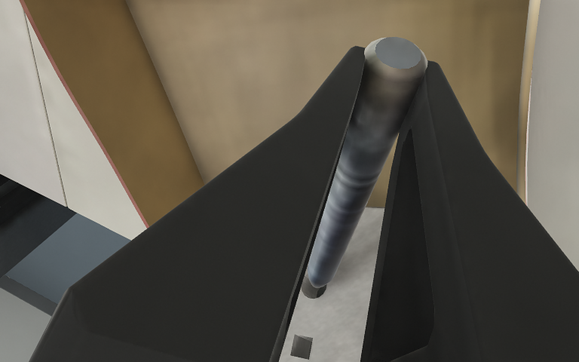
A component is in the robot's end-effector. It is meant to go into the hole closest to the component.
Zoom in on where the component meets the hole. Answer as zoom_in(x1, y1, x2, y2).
zoom_in(240, 190, 380, 330)
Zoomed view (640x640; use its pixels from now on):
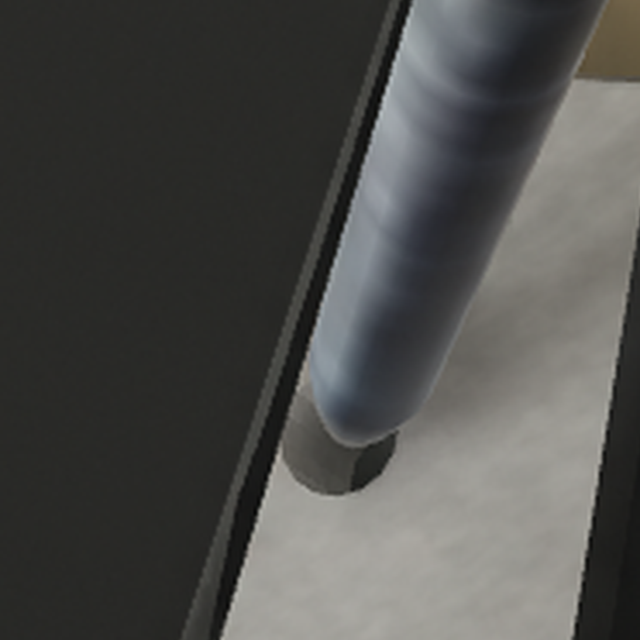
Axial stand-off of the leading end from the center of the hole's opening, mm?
1.8 mm
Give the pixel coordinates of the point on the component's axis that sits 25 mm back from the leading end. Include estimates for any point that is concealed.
(380, 340)
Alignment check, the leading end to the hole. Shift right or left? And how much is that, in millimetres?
2.5 mm left
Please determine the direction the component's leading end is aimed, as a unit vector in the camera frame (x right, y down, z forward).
[-0.05, 0.52, 0.86]
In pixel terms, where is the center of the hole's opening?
(338, 432)
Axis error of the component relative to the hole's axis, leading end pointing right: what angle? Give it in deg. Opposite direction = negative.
-26
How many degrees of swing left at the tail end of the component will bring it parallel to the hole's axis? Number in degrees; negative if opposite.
+26
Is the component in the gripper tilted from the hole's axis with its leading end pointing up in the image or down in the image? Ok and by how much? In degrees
1° down
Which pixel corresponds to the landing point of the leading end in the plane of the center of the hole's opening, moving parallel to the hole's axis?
(358, 423)
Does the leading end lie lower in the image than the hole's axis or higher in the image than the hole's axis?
Higher
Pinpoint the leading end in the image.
(353, 418)
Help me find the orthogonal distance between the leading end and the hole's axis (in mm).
2.6
